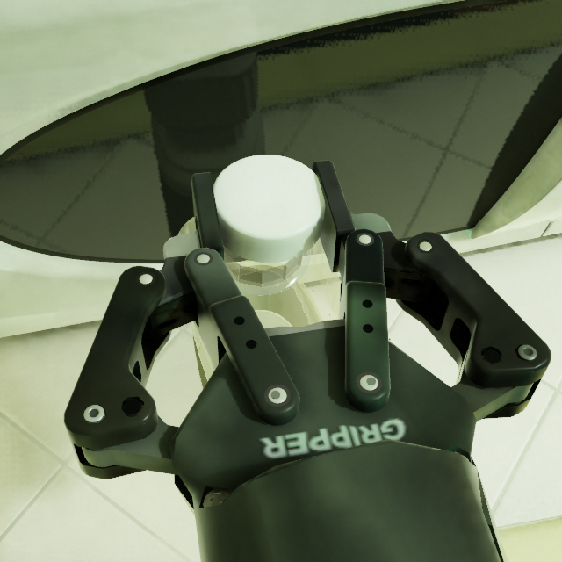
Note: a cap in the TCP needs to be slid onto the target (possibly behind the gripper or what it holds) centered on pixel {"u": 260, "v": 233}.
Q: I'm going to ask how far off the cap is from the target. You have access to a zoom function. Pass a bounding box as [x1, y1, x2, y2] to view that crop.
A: [180, 120, 360, 300]
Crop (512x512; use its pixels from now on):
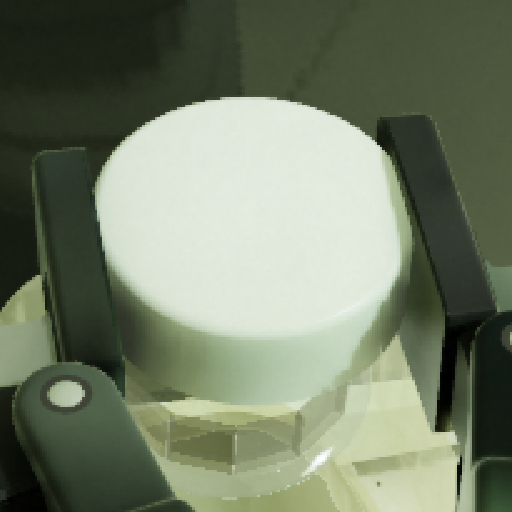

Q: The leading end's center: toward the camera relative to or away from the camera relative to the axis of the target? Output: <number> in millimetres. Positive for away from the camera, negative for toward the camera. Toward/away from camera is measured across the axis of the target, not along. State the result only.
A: 0

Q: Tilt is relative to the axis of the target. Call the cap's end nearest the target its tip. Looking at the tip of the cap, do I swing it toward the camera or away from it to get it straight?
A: Away

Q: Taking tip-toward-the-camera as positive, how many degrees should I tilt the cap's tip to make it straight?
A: -7 degrees

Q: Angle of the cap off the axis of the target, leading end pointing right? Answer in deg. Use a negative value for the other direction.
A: 1

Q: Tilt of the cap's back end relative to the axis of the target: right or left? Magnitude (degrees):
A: 1° left
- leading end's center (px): (249,282)
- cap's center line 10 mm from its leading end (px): (252,228)
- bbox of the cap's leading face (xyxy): [90, 167, 405, 406]
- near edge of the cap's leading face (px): (240,406)
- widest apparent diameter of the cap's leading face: 316 px
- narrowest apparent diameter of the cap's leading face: 237 px
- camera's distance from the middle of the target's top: 28.1 cm
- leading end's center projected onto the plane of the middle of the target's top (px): (246,319)
